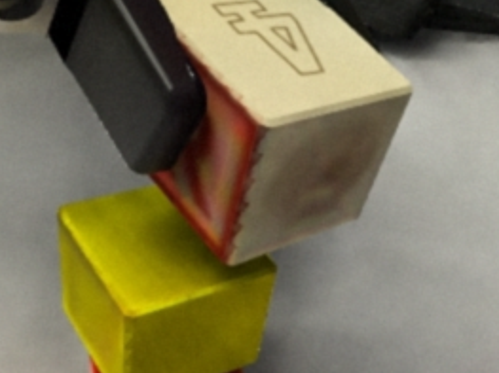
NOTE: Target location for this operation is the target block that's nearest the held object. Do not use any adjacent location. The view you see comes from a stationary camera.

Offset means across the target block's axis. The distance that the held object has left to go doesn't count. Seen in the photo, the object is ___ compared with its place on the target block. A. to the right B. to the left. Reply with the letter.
A
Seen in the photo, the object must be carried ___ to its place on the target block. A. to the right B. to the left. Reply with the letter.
B
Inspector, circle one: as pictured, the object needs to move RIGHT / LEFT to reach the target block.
Left
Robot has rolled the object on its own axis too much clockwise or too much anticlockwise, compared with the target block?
anticlockwise
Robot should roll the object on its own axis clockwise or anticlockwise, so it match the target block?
clockwise
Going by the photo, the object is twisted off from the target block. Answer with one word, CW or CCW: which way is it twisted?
CCW
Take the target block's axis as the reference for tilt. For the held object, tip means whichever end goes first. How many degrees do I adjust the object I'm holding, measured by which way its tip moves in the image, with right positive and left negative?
4°
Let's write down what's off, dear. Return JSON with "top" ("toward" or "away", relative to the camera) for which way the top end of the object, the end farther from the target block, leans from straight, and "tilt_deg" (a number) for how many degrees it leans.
{"top": "toward", "tilt_deg": 4}
